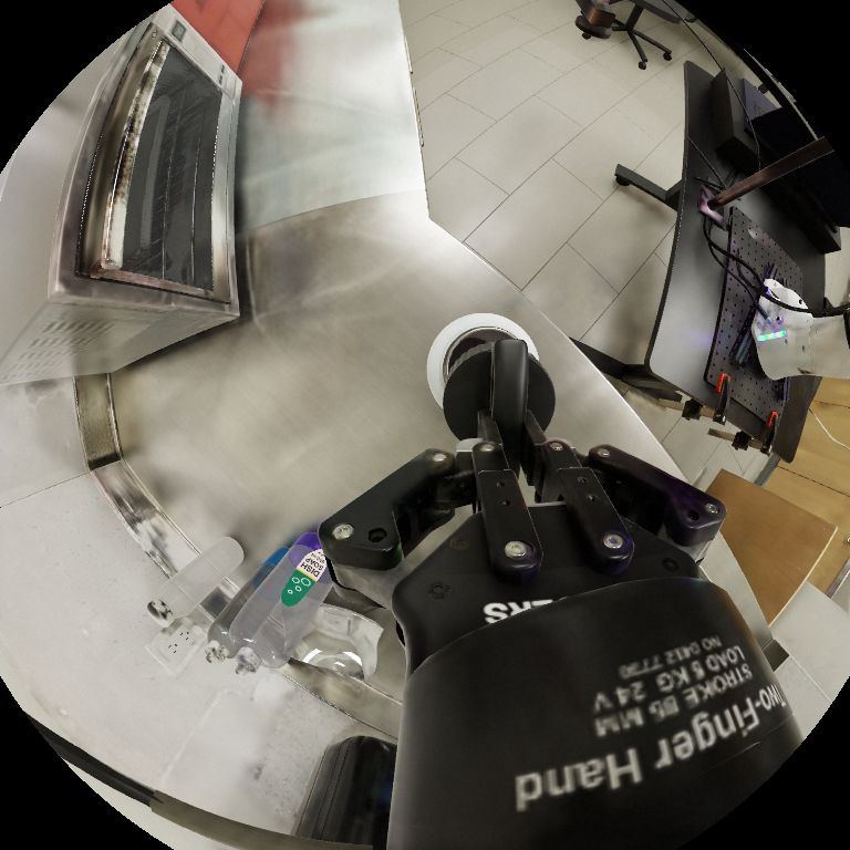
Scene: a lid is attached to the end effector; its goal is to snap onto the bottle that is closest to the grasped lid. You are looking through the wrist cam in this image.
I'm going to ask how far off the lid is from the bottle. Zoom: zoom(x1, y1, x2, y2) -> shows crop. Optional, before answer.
zoom(420, 270, 630, 480)
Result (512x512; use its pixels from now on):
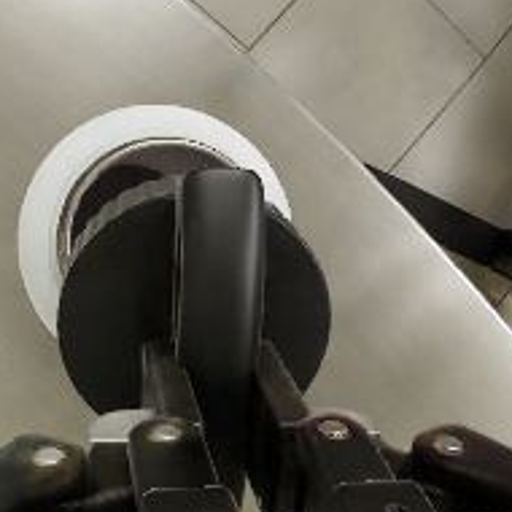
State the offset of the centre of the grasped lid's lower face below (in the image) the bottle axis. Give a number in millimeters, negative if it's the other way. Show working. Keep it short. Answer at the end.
Leading end at x=188, y=300, bottle at x=169, y=244
Gap along the axis ≈ 11.2 mm
Pushed straight on, it lands at x=183, y=297
Its miss has a component of 52.1 px down in the image
Scale that way ≈ 3.6 px/mm
Offset = 52.1 / 3.6 = 14.5 mm
Answer: +14.5
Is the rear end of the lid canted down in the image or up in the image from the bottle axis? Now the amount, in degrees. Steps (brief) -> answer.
Leading end at x=188, y=300
50 mm back along its center line: x=209, y=382
If it were straight, that would be at x=219, y=320
The difference has a component of 63.6 px down in the image
At about 4.78 px/mm, that's 63.6 / 4.78 = 13.3 mm
Its rear end leans asin(13.3 / 50) = 15° that way, so its leading end points up in the image
Answer: down, 15°
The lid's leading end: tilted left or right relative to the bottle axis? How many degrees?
right, 2°
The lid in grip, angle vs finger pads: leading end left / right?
right
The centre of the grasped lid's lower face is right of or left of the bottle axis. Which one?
right
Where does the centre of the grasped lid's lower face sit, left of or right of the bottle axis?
right
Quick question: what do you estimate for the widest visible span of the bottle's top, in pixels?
213 px
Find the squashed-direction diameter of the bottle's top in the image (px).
208 px
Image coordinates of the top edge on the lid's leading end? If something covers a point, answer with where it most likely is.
x=194, y=173
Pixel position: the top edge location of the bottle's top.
x=169, y=137
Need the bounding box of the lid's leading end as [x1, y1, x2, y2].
[61, 174, 314, 414]
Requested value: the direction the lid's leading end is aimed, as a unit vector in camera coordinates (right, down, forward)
[0.11, -0.43, 0.90]
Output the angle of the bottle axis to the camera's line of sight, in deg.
6°
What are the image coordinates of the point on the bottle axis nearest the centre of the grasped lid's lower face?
x=173, y=245
